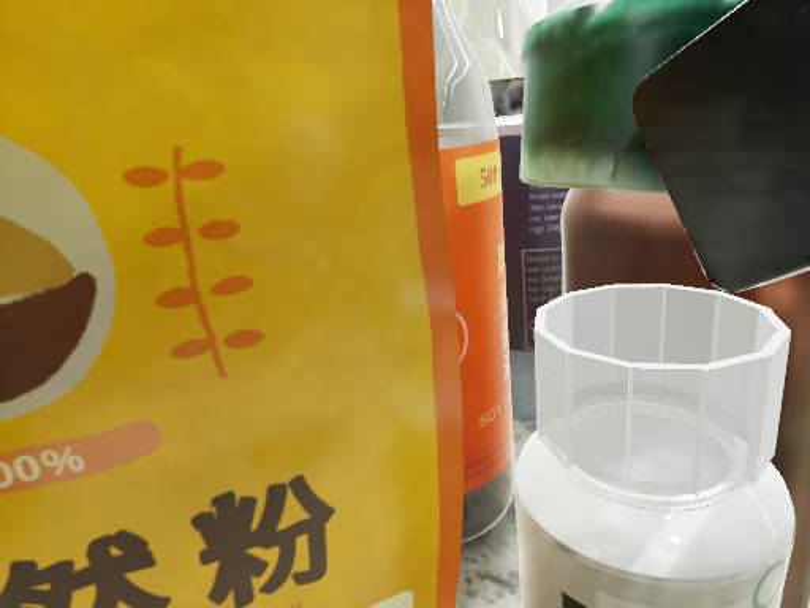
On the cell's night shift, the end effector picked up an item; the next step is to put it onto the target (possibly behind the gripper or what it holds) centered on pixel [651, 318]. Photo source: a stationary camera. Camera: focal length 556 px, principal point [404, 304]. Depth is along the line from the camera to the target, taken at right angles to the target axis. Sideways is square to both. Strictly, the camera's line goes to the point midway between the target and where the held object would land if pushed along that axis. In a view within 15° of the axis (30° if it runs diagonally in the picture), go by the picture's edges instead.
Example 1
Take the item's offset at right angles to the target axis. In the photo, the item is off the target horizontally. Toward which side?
The right side

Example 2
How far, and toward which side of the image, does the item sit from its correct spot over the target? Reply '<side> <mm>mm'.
right 1.4mm

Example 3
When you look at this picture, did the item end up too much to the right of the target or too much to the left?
right

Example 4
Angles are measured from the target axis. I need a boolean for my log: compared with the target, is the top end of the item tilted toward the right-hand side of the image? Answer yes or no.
yes

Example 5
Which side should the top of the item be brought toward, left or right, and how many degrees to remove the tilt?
Left, 4°

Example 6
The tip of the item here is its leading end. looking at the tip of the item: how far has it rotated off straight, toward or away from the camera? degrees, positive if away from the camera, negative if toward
-6°
